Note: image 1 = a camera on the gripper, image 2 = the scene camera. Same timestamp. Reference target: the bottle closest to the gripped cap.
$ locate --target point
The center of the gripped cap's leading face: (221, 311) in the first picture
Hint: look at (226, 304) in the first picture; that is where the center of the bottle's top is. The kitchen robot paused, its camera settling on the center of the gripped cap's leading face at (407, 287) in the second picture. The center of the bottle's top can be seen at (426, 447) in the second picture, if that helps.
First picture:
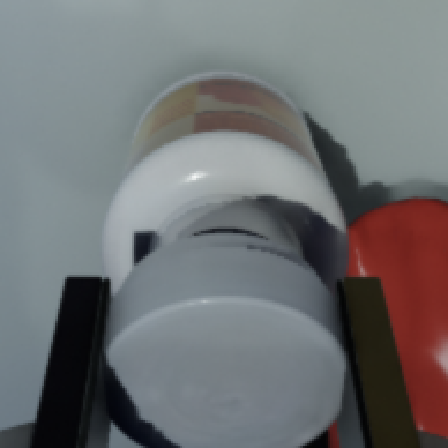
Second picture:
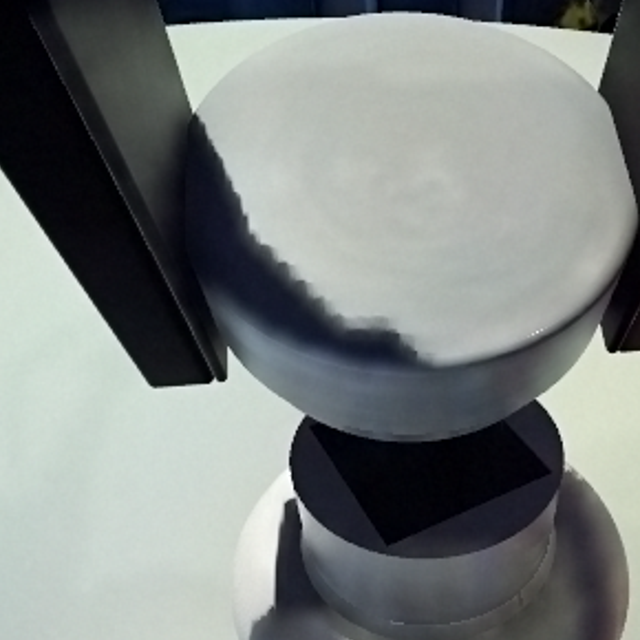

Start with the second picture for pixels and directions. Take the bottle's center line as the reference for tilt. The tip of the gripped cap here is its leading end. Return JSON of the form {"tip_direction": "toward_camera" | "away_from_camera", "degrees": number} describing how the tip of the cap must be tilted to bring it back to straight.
{"tip_direction": "toward_camera", "degrees": 19}
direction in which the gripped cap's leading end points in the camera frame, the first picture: [-0.01, -0.50, 0.87]
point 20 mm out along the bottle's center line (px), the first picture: (227, 364)

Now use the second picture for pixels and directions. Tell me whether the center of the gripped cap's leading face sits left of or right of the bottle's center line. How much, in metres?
0.0015 m left

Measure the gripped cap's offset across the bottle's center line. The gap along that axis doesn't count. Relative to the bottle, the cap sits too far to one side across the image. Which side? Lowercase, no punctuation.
left

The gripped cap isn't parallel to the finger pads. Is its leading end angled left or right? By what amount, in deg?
1 deg left
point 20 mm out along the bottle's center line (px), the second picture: (423, 297)
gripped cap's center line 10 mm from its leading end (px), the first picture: (223, 360)
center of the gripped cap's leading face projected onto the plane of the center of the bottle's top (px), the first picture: (221, 268)
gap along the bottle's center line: 0.0163 m
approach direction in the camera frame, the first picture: [0.01, -0.19, 0.98]
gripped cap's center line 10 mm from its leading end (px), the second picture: (408, 216)

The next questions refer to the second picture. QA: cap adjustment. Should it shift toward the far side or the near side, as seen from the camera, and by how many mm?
Near side, 7.5 mm

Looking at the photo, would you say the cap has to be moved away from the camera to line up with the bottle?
No
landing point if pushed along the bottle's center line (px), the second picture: (412, 404)

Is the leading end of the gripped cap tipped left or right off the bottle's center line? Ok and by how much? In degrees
2 deg left

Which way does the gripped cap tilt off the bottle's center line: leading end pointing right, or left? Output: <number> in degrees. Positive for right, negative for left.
-2

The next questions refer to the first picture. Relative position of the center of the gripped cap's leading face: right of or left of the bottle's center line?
left

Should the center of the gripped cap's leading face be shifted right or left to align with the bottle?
right
